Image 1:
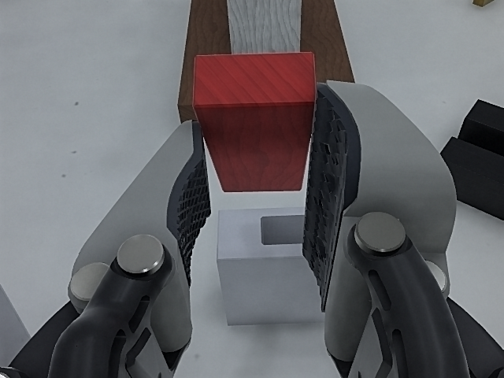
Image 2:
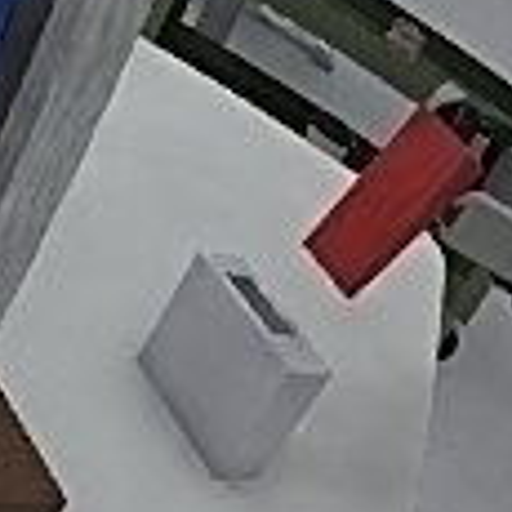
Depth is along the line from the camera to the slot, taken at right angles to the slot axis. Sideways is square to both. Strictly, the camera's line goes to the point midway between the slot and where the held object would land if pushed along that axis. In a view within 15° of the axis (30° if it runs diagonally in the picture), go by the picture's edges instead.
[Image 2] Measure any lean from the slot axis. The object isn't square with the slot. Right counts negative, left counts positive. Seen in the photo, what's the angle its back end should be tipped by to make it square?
12°
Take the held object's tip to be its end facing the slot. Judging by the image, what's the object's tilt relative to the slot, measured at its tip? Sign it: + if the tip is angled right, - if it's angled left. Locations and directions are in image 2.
-12°
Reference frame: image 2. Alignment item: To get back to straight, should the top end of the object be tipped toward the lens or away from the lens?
The top end should be tipped 17° toward the lens.
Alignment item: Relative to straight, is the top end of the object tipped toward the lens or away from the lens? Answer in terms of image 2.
The top end is tipped 17° away from the lens.
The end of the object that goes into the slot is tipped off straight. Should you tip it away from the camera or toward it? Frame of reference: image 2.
away
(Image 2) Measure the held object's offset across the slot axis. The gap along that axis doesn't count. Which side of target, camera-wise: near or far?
Near.
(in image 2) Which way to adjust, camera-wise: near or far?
Far.
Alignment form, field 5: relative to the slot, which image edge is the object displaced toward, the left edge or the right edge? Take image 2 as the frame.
Right edge
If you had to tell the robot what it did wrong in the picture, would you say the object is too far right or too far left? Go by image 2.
I'd say it's too far right.
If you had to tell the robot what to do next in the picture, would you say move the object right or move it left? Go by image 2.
I'd say move it left.
